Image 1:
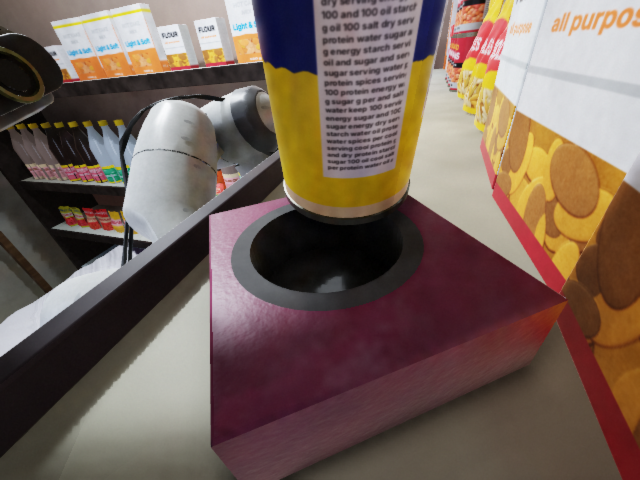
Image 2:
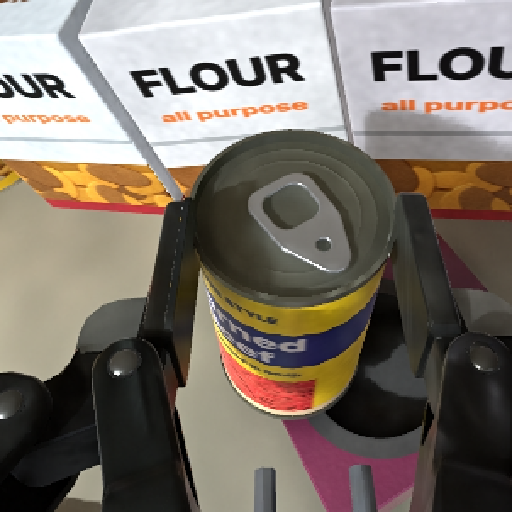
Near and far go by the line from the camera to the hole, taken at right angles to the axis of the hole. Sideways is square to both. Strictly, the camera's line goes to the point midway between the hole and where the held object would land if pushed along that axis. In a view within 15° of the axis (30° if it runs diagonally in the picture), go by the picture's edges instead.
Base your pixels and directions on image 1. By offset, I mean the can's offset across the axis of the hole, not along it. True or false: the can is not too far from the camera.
False
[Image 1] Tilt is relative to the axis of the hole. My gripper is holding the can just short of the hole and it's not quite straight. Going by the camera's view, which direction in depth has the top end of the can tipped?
Toward the camera
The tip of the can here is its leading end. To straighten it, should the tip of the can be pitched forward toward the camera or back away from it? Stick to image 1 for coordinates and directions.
The tip should be pitched forward toward the camera.
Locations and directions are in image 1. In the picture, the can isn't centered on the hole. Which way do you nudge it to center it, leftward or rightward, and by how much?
Leftward, 9.4 mm
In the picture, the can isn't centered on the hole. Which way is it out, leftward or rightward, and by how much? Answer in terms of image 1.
Rightward, 9.4 mm
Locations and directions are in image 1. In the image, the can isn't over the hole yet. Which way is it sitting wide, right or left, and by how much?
Right, 9.4 mm
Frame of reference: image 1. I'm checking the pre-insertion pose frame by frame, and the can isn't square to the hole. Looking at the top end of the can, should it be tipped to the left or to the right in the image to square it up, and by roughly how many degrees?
To the left, about 2°
